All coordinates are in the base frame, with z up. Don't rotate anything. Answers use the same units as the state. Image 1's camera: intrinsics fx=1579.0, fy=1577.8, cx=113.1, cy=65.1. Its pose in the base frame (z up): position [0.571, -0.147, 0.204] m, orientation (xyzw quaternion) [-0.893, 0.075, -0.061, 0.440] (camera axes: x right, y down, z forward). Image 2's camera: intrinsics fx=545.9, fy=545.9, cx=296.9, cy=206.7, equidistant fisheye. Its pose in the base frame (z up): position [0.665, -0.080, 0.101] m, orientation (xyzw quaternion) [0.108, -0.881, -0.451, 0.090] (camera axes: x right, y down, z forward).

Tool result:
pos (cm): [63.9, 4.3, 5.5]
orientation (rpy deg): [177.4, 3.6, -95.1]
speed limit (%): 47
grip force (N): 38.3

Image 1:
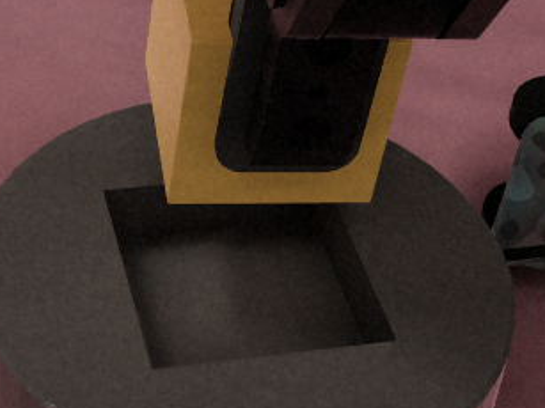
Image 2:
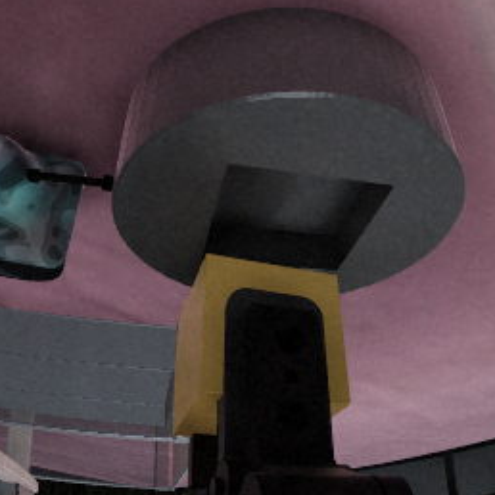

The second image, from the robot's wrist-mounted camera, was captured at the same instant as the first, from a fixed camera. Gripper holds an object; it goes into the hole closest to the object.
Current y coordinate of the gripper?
4.3 cm

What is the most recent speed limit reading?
47%

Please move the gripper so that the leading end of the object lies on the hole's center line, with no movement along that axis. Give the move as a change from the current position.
[-0.6, -1.9, 0.0]
